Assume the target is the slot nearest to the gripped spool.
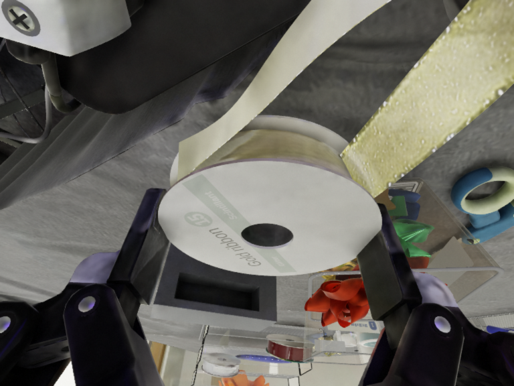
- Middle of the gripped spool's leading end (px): (235, 253)
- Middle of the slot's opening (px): (219, 291)
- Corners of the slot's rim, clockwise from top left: (179, 272), (259, 286), (259, 311), (173, 298)
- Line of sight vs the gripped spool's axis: 29 deg
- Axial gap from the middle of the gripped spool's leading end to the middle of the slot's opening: 90 mm
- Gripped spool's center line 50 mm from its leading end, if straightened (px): (273, 199)
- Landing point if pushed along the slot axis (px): (201, 301)

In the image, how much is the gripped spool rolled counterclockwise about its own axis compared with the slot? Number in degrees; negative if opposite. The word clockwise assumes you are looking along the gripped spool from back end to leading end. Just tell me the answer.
0

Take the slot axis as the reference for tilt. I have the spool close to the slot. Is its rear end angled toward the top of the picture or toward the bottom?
Bottom

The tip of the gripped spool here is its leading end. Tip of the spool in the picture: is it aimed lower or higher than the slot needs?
higher

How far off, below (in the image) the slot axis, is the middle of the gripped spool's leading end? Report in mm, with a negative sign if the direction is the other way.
9

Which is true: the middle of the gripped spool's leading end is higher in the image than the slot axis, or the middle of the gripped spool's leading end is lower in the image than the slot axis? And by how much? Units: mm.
Lower, 9 mm

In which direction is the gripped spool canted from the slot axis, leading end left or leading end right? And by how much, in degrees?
Left, 1 deg
